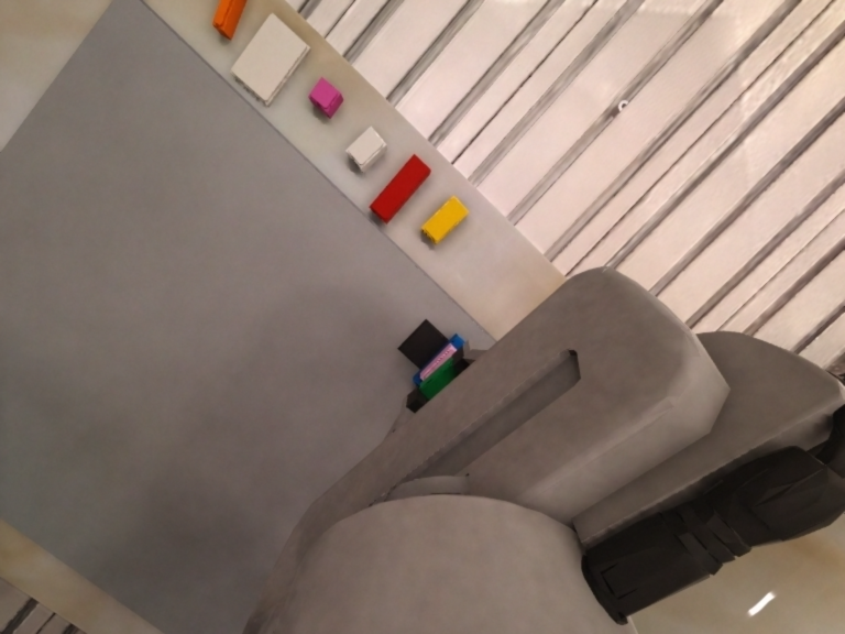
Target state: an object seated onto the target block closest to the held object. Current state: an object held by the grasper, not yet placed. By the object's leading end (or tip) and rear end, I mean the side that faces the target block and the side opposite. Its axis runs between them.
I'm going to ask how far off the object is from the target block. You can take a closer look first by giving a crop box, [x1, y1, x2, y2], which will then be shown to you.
[380, 310, 500, 430]
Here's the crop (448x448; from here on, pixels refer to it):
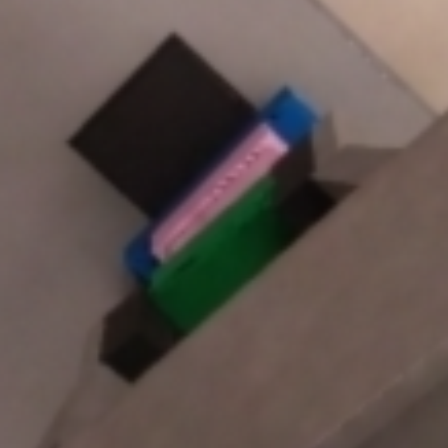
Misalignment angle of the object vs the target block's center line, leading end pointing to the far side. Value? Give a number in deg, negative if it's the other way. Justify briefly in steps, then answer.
Leading end at (250, 246)
10 mm back along its center line: (245, 273)
If it were straight, that would be at (255, 265)
The difference has a component of 4.6 px to the far side
At about 5.83 px/mm, that's 4.6 / 5.83 = 0.8 mm
Its rear end leans asin(0.8 / 10) = 5° that way, so its leading end points to the near side
Final answer: -5
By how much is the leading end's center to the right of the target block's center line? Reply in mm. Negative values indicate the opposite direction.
0.7
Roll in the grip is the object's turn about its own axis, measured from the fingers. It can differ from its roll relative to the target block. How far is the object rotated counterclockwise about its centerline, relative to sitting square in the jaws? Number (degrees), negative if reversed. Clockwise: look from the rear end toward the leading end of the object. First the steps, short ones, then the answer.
Across its leading end, its midline runs from (217, 214) to (282, 277)
Square in the fingers, that would run from (217, 214) to (283, 277)
So it's rolled about 1° clockwise
Final answer: -1
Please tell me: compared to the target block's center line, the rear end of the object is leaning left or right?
Left
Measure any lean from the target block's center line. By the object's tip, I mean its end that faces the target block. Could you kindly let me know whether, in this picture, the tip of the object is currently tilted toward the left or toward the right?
The tip is tilted toward the right.
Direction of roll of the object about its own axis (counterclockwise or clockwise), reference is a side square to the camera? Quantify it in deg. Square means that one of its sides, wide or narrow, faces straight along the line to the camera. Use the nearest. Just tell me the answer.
36° clockwise
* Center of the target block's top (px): (240, 224)
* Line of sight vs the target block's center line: 18°
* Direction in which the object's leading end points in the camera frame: [0.15, -0.27, 0.95]
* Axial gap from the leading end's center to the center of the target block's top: 19.6 mm
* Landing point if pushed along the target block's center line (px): (240, 212)
